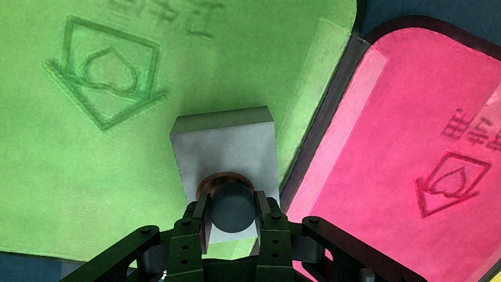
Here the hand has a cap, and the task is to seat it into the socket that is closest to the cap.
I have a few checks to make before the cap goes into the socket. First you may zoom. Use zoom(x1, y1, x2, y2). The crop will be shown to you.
zoom(180, 150, 280, 250)
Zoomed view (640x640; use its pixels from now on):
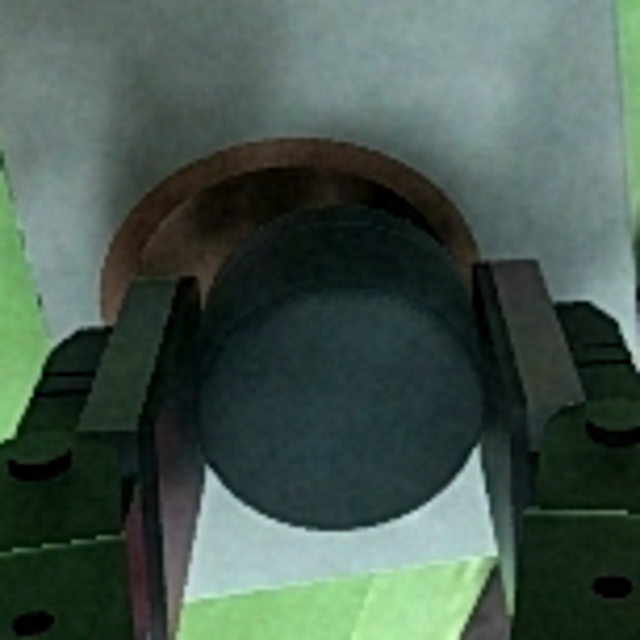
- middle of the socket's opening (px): (293, 298)
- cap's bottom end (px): (337, 320)
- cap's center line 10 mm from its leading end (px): (339, 373)
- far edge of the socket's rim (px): (298, 420)
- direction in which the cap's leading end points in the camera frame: [-0.09, -0.34, 0.94]
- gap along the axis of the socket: 3.5 mm
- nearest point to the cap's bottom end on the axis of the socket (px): (293, 318)
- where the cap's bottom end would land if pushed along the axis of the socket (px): (336, 299)

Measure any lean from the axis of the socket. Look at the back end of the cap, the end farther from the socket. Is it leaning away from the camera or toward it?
Toward it

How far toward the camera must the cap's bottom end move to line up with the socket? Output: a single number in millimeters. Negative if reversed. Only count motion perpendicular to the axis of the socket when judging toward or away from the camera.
+0.5
